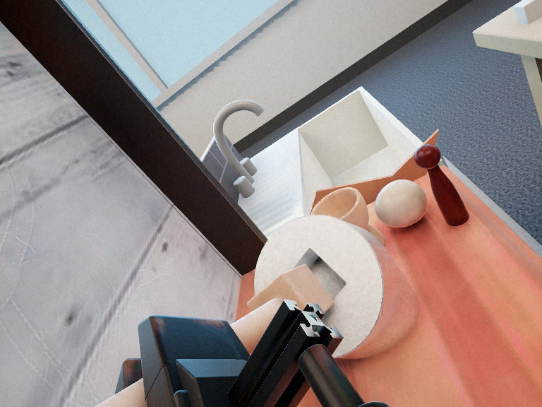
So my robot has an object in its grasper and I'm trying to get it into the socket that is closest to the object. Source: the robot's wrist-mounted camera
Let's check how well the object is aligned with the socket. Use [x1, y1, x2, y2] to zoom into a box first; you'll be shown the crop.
[200, 180, 380, 360]
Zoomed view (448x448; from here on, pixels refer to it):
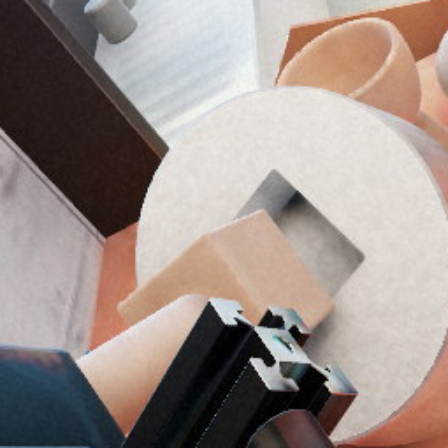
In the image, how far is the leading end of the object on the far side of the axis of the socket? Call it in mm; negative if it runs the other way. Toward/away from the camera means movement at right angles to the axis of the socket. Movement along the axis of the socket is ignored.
3.7
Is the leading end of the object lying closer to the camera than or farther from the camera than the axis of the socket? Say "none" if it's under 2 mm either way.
Farther
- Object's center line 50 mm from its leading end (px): (155, 355)
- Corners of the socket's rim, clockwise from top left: (273, 167), (367, 256), (284, 355), (200, 261)
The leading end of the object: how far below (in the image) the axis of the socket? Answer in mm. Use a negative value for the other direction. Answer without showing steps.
6.1
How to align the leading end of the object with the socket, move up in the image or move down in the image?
Up
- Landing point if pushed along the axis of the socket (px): (267, 287)
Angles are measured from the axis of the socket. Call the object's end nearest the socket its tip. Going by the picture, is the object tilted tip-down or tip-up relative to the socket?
tip-up
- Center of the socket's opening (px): (278, 259)
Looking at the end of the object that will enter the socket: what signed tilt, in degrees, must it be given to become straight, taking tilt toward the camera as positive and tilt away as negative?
4°
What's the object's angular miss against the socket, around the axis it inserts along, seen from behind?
13 degrees clockwise
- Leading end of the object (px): (257, 288)
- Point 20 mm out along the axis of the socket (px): (239, 261)
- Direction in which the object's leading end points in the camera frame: [0.44, 0.01, 0.90]
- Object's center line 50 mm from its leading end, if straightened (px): (133, 303)
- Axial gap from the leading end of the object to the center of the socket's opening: 5.0 mm
